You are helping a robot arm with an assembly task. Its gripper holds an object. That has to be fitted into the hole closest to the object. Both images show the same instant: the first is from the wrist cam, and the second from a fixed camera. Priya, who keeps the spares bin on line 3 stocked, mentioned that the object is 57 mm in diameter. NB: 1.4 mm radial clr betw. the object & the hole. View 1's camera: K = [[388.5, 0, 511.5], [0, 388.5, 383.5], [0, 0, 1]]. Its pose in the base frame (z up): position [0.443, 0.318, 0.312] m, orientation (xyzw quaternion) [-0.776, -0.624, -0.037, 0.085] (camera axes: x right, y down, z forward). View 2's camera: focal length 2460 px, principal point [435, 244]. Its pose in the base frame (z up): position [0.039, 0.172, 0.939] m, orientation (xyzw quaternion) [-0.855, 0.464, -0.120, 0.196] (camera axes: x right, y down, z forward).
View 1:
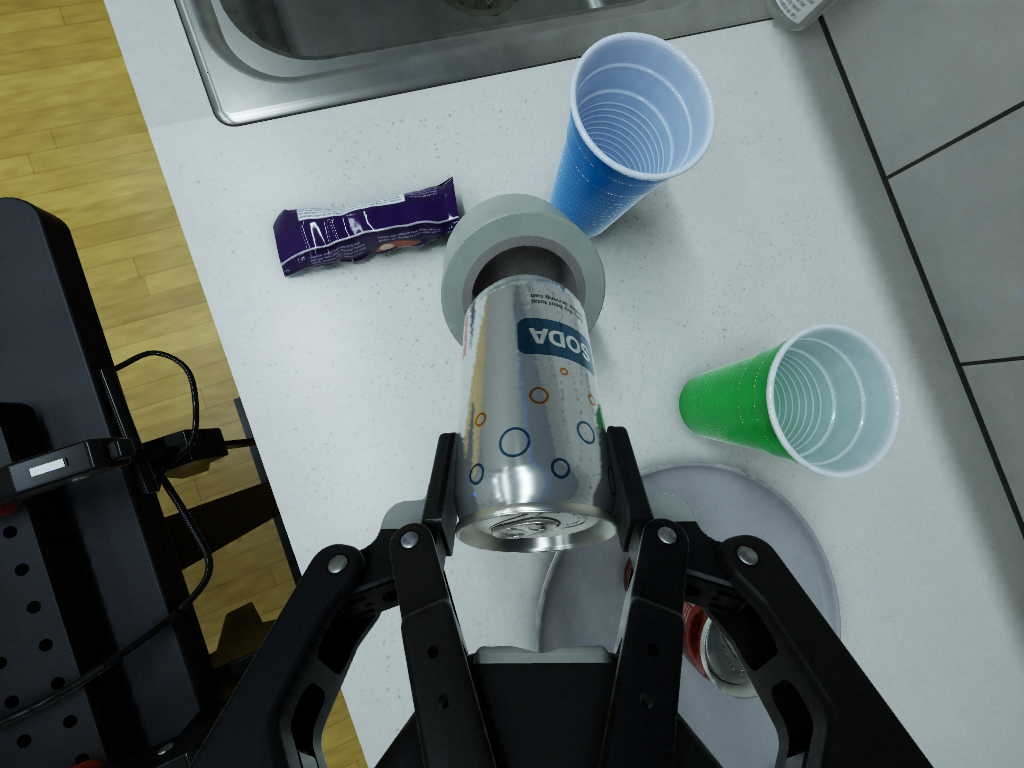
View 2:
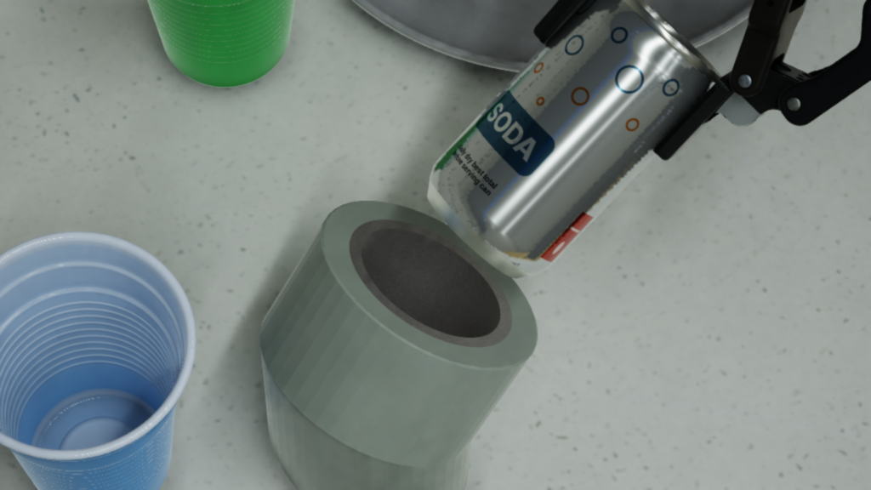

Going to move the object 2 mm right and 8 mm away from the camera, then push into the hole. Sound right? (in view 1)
No. Tilt the object's back end 11° right and 18° towards the camera, pivoting on its leading end. Then make that move, and slide it straight in.
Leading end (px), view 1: [523, 311]
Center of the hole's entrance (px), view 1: [524, 300]
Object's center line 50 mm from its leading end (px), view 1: [528, 397]
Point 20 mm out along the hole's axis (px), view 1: [530, 315]
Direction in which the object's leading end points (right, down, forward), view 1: [-0.02, -0.82, 0.57]
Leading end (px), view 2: [472, 236]
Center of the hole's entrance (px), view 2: [431, 282]
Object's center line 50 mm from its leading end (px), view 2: [564, 137]
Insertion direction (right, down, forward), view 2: [-0.48, 0.73, 0.48]
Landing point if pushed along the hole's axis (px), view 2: [432, 295]
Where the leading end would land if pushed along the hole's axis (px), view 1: [516, 288]
